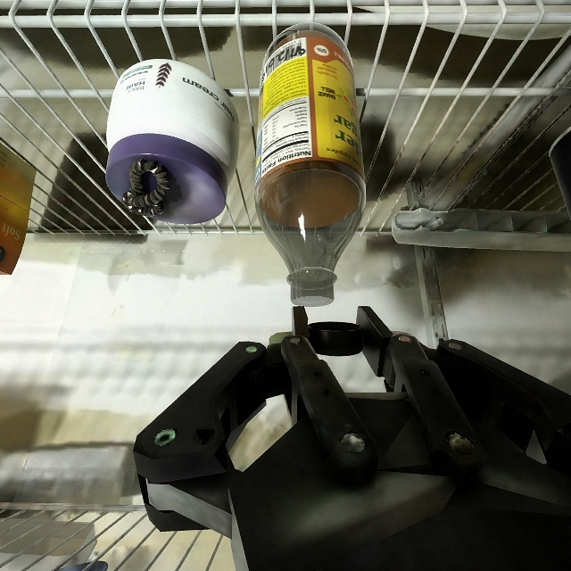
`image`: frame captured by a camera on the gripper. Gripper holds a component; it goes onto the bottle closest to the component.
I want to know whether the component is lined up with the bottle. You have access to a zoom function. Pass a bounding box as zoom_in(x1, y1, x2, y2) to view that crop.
zoom_in(230, 210, 380, 360)
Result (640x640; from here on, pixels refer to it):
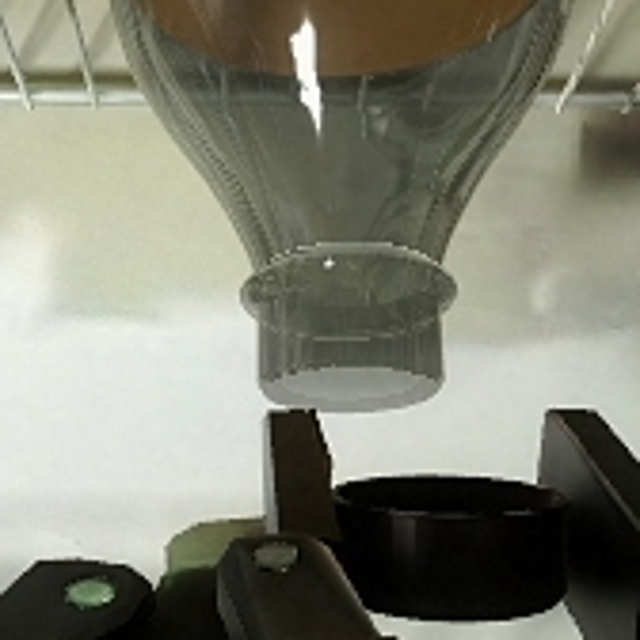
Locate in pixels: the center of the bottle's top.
[349, 392]
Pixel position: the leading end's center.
[445, 493]
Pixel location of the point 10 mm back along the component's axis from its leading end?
[445, 571]
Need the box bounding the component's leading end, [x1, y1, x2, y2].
[325, 474, 568, 516]
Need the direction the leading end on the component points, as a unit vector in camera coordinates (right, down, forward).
[0.00, -1.00, -0.04]
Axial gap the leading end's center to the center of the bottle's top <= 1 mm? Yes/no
no
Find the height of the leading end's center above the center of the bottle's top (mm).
13.9 mm
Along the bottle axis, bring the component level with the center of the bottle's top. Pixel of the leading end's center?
[441, 387]
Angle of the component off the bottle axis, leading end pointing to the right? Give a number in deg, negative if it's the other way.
2
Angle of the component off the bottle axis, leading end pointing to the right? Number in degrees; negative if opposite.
2
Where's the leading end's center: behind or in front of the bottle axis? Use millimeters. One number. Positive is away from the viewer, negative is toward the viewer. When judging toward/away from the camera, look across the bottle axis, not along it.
-1.7
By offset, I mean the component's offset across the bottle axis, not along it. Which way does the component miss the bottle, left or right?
right
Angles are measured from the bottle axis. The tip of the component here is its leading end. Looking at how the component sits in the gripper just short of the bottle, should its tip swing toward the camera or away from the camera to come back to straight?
Its tip should swing 21° away from the camera.
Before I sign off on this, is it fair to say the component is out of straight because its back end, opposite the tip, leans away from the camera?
Yes
